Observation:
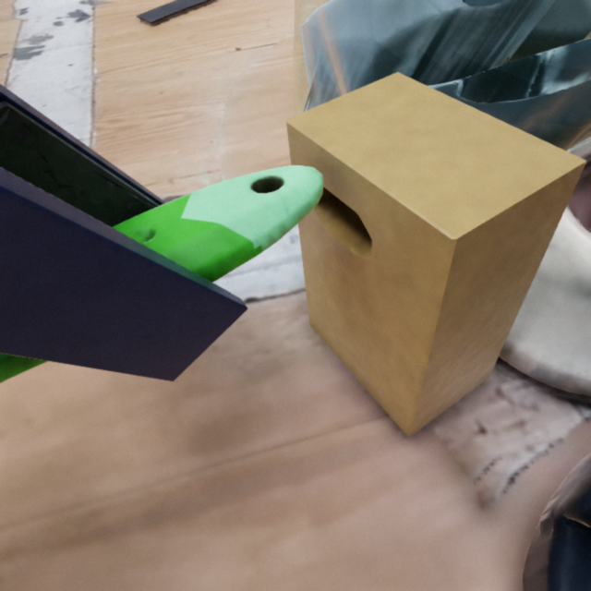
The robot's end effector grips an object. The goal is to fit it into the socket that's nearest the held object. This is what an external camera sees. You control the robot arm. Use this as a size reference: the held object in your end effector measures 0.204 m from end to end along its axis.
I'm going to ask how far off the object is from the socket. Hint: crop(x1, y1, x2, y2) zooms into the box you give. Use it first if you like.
crop(140, 0, 430, 290)
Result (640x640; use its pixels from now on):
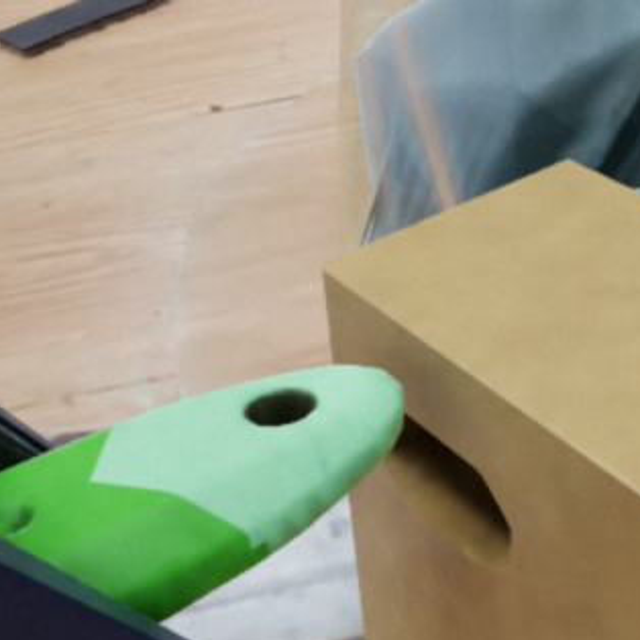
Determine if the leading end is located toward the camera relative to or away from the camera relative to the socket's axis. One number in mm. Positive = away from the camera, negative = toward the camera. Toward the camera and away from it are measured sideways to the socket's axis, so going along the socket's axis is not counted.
-10.0
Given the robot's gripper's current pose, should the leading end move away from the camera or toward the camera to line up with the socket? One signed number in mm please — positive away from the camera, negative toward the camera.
10.0
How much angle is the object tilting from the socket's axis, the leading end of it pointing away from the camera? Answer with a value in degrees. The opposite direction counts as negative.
0
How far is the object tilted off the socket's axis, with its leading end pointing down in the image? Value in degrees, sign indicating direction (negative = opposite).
0
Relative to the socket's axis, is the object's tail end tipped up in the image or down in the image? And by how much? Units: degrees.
0 deg
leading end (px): [394, 389]
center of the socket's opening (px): [440, 489]
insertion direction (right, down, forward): [0.83, -0.47, 0.30]
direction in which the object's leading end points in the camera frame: [0.83, -0.48, 0.29]
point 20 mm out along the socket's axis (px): [317, 553]
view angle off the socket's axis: 63 deg
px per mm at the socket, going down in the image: 7.4
